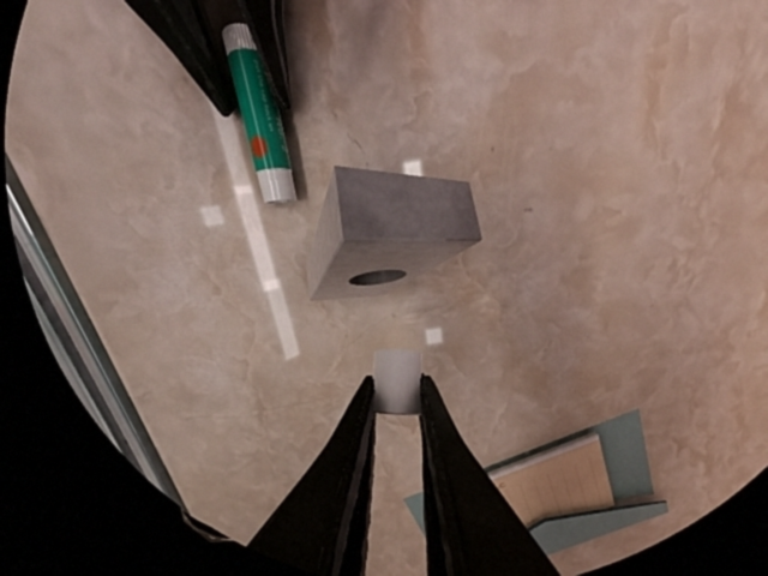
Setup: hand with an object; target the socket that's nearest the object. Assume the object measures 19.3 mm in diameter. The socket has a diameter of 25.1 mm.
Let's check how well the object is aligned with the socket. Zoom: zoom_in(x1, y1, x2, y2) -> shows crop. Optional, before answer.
zoom_in(250, 220, 490, 460)
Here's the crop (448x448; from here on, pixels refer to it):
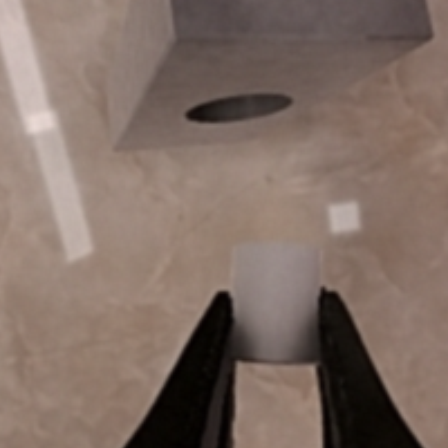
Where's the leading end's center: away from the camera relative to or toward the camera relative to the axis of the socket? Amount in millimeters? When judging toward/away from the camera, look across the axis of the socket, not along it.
Can't tell exactly from this view: probably between 3.0 mm toward and 7.0 mm away. A closer look or another angle would help.
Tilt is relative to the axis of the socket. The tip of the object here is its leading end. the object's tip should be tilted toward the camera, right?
yes
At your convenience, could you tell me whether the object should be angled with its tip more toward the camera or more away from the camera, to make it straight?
Toward
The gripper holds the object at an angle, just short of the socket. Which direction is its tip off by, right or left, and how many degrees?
Right, 11 degrees
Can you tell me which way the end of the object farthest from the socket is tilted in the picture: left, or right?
Left
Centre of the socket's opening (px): (239, 109)
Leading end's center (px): (277, 250)
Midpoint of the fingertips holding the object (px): (275, 310)
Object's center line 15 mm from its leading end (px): (275, 324)
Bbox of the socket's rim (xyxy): [185, 93, 292, 122]
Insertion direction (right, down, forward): [-0.14, -0.97, 0.19]
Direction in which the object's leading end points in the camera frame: [0.05, -0.91, 0.40]
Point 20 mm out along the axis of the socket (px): (251, 195)
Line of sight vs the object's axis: 80 degrees
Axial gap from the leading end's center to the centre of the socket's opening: 32.5 mm
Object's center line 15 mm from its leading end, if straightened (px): (288, 322)
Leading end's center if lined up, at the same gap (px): (259, 252)
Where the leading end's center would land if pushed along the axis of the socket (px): (255, 106)
